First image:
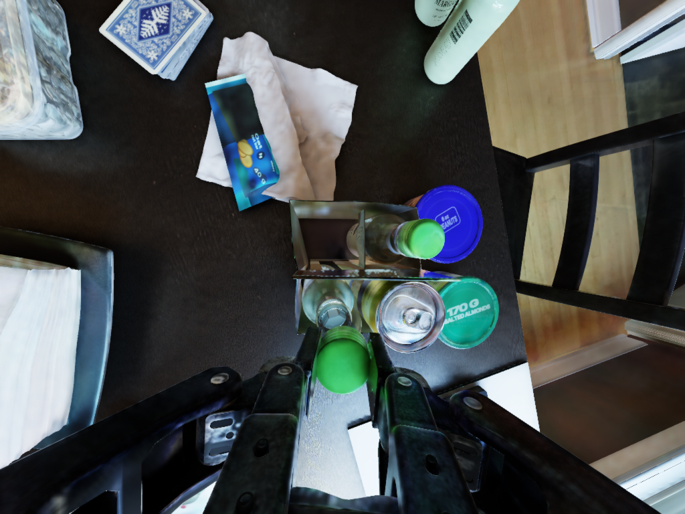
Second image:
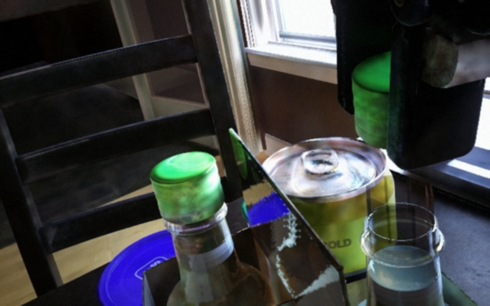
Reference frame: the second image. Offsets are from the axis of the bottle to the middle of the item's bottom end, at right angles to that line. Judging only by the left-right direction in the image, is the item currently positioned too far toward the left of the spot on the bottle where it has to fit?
No
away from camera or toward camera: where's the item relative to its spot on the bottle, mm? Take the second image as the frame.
away from camera, 1 mm
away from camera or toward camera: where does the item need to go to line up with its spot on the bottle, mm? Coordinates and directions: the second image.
toward camera, 1 mm
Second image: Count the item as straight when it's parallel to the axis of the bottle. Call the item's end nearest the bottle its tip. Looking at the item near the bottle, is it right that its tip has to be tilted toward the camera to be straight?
Yes
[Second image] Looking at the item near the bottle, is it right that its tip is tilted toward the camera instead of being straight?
No
